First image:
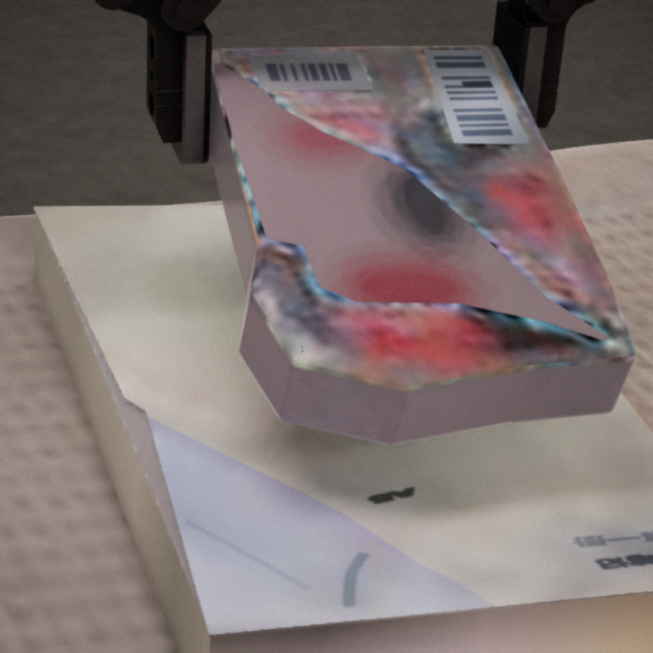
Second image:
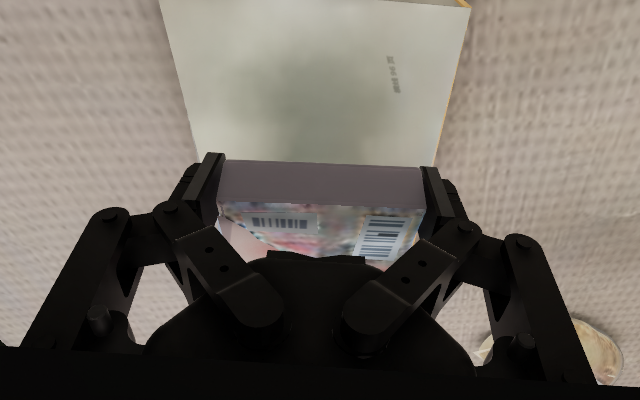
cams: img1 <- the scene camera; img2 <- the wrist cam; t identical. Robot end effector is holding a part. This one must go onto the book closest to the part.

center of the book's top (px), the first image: [358, 369]
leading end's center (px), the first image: [386, 264]
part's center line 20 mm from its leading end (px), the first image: [401, 208]
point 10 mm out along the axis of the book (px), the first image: [363, 337]
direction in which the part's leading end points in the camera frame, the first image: [-0.17, 0.69, 0.71]
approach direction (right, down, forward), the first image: [-0.11, 0.87, 0.49]
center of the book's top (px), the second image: [313, 178]
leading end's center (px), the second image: [312, 231]
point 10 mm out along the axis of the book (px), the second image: [313, 188]
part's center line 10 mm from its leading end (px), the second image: [311, 248]
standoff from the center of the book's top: 37 mm
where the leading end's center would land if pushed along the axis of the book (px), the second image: [313, 190]
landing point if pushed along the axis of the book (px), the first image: [368, 387]
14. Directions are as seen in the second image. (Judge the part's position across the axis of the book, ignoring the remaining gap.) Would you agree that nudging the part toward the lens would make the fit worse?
No
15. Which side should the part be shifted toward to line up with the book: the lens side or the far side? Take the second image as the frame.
the lens side
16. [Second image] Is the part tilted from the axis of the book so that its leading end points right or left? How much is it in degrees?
right, 1 degree
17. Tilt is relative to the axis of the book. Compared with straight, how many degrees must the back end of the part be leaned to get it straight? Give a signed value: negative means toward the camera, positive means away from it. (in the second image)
-17°
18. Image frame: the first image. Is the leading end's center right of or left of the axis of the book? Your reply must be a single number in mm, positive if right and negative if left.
3
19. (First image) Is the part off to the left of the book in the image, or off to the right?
It's off to the right.
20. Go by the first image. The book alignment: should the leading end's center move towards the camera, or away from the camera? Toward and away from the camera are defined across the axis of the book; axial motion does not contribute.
away
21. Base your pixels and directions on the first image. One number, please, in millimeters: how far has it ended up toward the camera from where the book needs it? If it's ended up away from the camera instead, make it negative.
+8 mm
